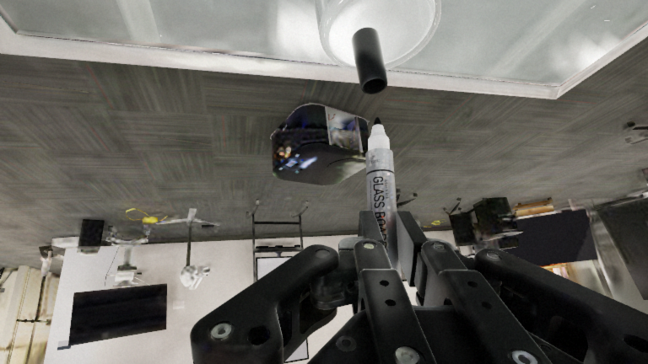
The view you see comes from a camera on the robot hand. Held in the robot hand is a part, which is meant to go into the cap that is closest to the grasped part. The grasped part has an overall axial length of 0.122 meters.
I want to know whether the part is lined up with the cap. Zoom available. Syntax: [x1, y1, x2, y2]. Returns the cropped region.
[310, 60, 420, 170]
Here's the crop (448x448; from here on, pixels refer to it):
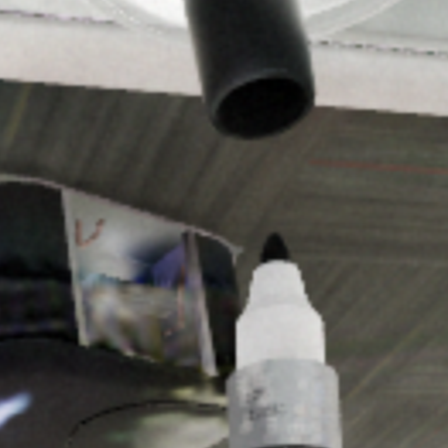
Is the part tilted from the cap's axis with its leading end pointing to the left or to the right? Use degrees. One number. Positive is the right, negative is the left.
7
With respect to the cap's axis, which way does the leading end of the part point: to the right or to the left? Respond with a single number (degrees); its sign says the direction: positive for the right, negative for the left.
7
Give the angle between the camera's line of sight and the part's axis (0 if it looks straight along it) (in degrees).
59 degrees
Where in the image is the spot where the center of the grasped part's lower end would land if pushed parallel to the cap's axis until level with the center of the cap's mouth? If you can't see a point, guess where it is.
(257, 147)
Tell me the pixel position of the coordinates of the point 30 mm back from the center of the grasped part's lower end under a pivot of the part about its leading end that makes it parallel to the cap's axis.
(307, 415)
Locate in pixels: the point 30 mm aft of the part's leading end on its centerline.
(283, 418)
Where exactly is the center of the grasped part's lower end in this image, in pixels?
(273, 234)
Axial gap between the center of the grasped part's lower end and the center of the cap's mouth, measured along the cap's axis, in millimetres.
15.7 mm
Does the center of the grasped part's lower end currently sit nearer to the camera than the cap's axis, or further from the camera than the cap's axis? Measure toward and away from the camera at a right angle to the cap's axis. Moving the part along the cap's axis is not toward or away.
further
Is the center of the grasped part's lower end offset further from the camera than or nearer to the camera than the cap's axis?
further
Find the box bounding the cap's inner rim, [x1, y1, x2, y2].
[216, 76, 307, 135]
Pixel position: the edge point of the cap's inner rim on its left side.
(216, 118)
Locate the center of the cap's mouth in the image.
(261, 107)
